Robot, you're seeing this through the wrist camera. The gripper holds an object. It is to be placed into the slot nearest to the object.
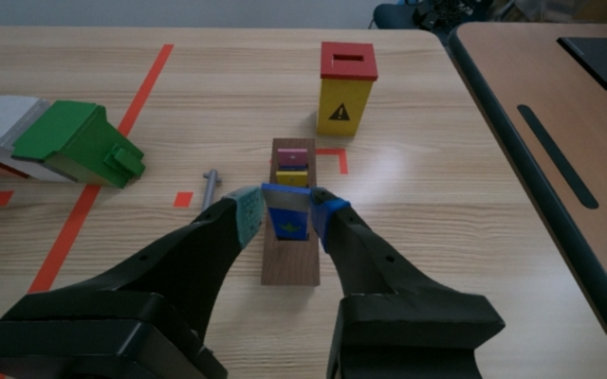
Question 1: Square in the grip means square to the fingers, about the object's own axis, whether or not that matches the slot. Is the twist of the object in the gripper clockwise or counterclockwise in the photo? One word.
clockwise

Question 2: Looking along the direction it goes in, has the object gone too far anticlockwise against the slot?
No

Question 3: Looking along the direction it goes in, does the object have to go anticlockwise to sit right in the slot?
Yes

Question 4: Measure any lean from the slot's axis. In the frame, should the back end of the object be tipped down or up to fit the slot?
down
